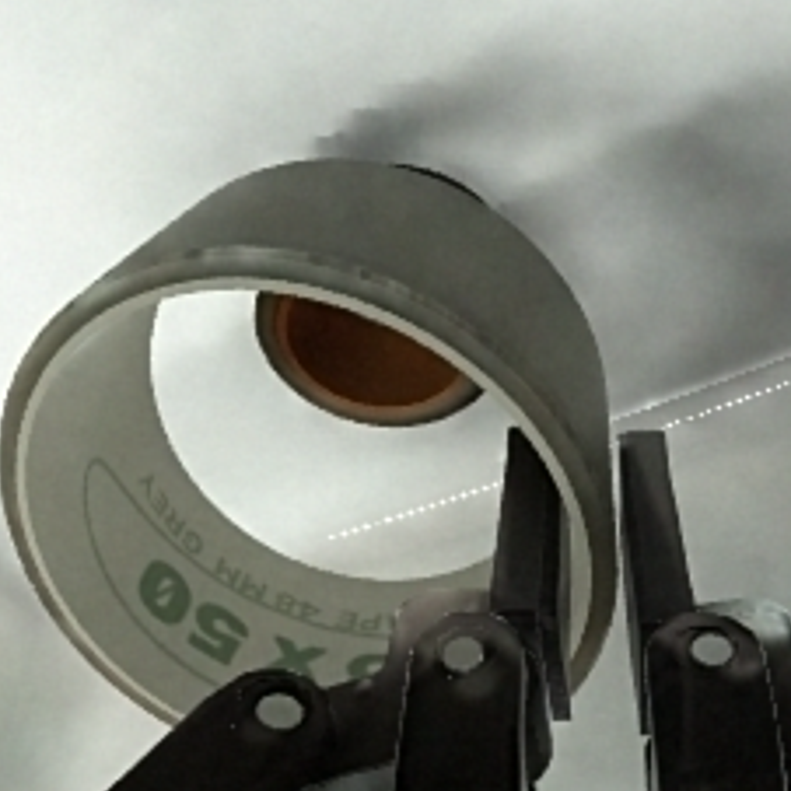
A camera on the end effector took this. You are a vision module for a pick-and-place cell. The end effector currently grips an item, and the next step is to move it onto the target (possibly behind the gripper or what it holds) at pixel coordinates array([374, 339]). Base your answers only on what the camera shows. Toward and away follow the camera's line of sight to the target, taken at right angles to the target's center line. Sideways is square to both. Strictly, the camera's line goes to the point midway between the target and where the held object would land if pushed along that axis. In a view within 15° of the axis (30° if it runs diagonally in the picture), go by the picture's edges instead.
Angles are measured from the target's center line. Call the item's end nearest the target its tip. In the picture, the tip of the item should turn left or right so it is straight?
left
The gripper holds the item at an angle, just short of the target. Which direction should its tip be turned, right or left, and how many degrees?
Left, 4 degrees
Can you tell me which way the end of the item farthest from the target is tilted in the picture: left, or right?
Left
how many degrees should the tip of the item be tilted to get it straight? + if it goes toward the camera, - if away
+17°
